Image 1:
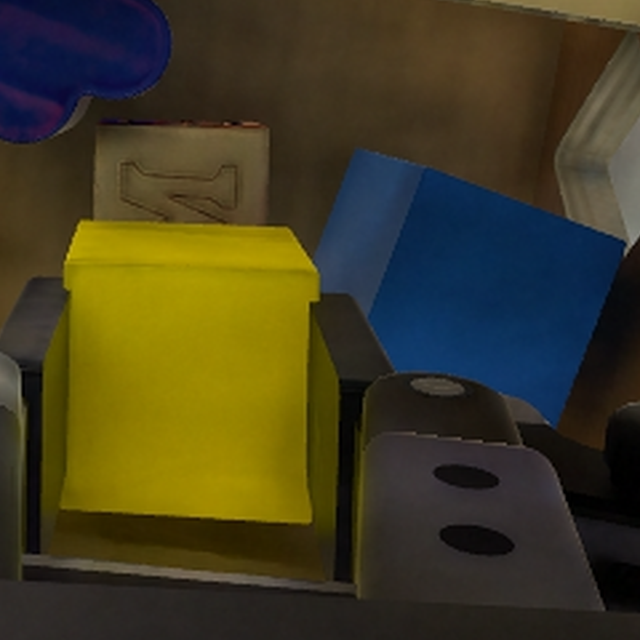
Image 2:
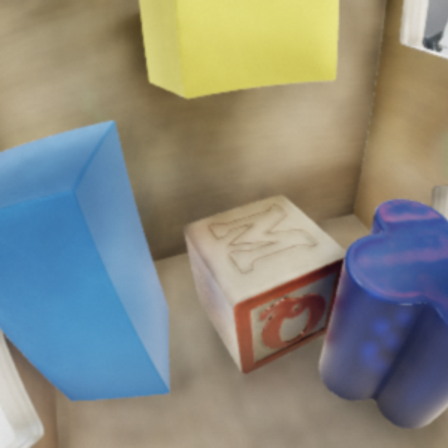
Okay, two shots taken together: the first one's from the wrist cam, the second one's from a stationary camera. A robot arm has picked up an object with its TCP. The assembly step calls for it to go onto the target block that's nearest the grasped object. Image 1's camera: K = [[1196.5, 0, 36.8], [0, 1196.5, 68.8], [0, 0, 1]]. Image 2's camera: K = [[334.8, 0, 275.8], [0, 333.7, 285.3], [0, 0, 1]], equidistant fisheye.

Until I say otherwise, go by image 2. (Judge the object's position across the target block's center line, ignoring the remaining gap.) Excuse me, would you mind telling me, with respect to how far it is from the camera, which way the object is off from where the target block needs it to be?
Too far from the camera
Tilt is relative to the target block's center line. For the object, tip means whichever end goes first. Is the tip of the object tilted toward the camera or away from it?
toward
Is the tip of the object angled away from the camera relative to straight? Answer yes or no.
no
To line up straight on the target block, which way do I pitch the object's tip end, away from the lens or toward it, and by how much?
Away from the lens, 3°
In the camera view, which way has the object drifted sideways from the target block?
To the left
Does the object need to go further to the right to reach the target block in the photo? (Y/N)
Y
